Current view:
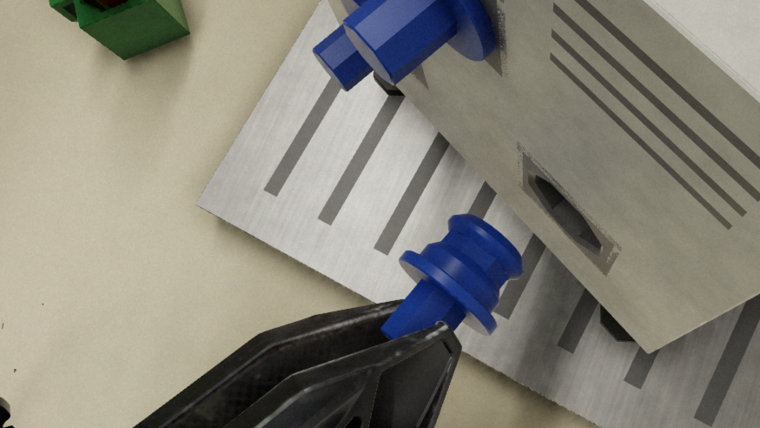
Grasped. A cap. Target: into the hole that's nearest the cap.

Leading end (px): [492, 237]
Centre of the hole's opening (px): [564, 213]
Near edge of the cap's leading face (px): [499, 229]
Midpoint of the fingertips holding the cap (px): [435, 320]
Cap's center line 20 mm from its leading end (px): [428, 316]
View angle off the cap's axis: 77 degrees
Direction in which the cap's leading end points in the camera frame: [0.64, -0.74, 0.22]
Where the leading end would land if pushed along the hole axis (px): [544, 192]

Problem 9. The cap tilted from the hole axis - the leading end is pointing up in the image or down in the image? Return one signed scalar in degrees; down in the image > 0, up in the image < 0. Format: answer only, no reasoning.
-9

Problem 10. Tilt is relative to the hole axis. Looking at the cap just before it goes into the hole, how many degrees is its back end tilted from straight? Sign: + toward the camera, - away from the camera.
+6°

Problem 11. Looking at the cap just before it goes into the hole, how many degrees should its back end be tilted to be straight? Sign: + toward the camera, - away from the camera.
-6°

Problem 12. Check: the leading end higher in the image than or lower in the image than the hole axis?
Higher

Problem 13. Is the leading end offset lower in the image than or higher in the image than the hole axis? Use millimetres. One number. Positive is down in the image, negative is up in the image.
-5.7

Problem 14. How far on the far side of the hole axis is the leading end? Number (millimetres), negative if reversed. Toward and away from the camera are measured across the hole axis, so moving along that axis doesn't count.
0.8
